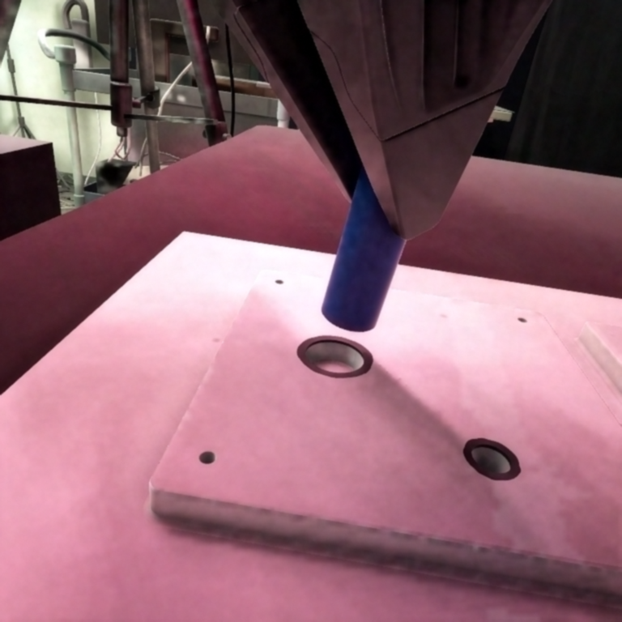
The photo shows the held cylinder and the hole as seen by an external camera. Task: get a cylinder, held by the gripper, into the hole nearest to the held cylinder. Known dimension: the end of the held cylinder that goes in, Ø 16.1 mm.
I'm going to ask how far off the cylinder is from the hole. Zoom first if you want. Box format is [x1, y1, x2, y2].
[150, 110, 450, 410]
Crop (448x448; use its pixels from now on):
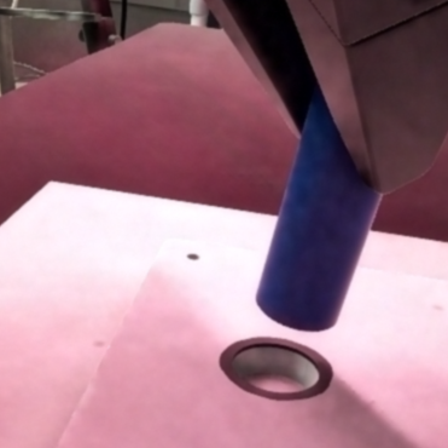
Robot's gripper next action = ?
Tilt the cylinder's tail end 7° left, pivoting on its lower end. Move the cylinder 1.8 mm left and 2.0 mm closer to the camera. Then push it straight in.
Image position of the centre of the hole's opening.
[276, 366]
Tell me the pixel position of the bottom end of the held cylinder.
[296, 309]
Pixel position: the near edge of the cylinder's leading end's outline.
[292, 330]
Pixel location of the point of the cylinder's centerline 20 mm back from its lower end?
[327, 213]
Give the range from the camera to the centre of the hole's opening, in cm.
13.9 cm
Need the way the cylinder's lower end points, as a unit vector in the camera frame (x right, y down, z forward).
[-0.23, 0.84, 0.49]
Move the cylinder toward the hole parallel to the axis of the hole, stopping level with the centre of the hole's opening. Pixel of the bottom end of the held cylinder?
[286, 363]
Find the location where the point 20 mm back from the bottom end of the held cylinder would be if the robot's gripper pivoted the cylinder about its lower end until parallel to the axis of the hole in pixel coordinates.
[314, 209]
